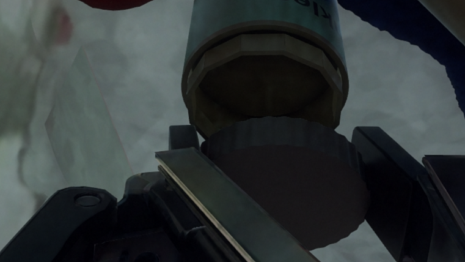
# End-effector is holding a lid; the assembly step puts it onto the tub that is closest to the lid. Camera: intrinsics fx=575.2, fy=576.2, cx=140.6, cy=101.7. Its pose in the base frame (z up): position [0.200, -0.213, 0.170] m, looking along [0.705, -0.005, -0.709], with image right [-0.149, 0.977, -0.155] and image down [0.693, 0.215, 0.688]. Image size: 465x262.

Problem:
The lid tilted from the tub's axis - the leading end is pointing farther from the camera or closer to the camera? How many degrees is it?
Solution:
0 degrees

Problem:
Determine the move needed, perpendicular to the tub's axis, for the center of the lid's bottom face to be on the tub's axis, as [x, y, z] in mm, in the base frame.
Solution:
[-16.0, -8.7, 0.0]

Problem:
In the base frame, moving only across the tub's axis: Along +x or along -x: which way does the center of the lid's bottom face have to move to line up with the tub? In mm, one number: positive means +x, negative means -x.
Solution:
-16.0

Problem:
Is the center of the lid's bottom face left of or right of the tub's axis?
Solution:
right

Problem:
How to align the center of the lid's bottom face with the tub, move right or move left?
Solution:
left

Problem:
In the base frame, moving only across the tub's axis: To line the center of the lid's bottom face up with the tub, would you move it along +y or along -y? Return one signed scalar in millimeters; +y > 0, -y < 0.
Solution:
-8.7

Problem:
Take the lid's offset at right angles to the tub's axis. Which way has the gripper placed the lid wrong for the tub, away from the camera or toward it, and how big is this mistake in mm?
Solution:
Away from the camera, 17.9 mm.

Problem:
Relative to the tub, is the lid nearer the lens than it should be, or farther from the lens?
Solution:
Farther

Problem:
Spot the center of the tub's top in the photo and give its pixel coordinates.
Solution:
[262, 110]

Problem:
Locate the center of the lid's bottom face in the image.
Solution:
[275, 176]

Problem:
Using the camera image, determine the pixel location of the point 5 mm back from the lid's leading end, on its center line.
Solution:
[275, 190]

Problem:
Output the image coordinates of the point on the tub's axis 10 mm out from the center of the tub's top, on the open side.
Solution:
[262, 137]

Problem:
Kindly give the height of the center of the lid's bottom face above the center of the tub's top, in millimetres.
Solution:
8.4

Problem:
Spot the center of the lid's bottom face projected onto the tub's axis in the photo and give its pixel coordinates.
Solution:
[262, 132]

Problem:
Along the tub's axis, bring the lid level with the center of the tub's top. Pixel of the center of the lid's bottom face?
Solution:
[275, 154]

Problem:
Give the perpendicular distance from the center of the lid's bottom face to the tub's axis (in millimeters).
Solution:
18.2
